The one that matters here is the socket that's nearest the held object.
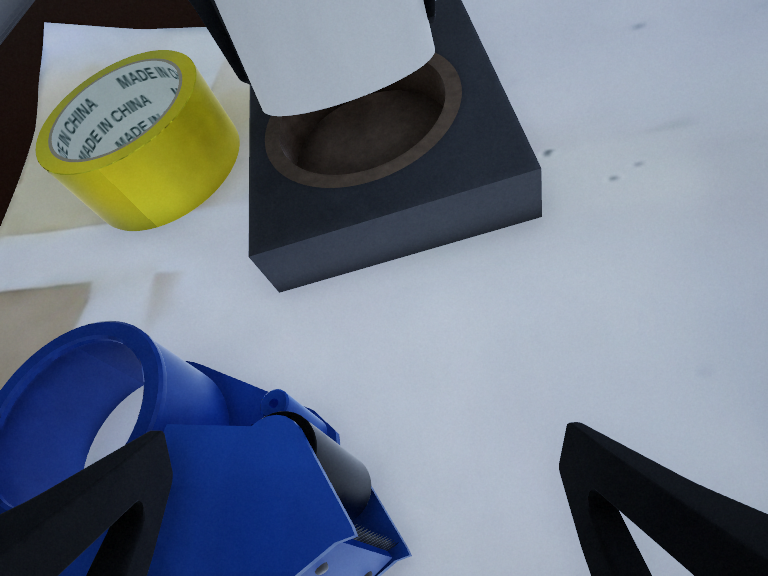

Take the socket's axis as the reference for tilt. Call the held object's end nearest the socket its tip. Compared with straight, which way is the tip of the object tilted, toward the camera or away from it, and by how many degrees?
Toward the camera, 21°
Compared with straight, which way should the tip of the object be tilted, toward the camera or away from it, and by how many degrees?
Away from the camera, 21°
